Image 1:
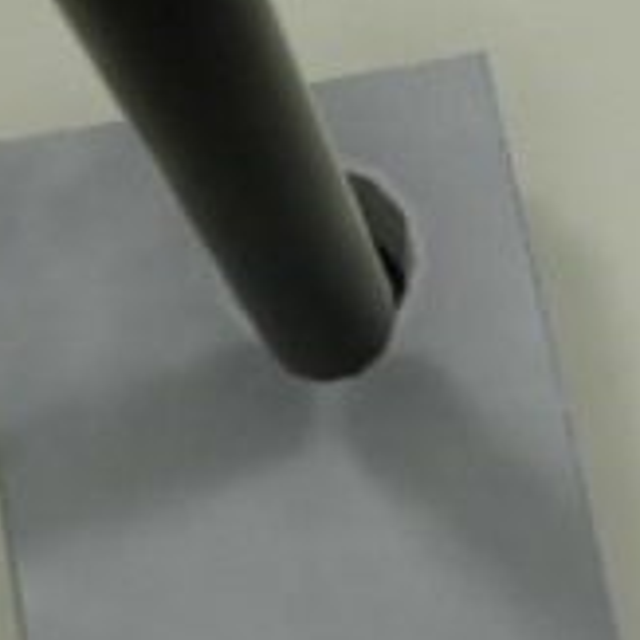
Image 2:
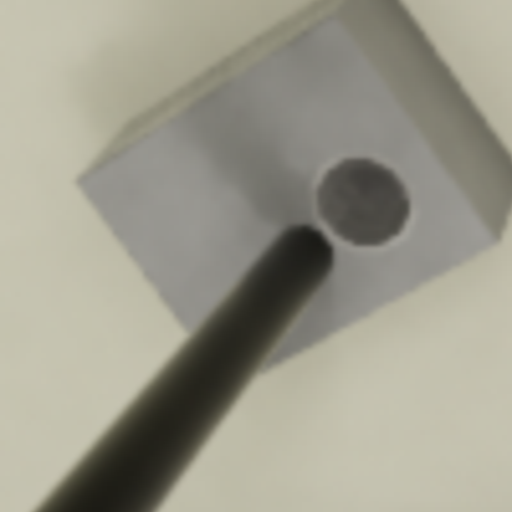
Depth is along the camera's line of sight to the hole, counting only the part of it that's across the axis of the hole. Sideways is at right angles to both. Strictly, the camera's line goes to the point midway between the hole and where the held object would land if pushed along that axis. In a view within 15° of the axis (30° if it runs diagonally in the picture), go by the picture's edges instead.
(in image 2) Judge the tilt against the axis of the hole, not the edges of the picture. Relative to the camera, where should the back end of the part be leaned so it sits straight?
Away from the camera
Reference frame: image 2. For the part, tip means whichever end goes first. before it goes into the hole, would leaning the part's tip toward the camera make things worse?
no
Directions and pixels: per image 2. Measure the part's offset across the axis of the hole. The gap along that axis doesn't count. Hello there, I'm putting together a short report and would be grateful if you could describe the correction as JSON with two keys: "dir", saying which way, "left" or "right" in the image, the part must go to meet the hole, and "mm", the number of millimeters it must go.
{"dir": "right", "mm": 3.5}
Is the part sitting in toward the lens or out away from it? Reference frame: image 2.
out
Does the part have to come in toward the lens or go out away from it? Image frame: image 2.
in
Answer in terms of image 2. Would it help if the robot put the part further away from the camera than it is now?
No
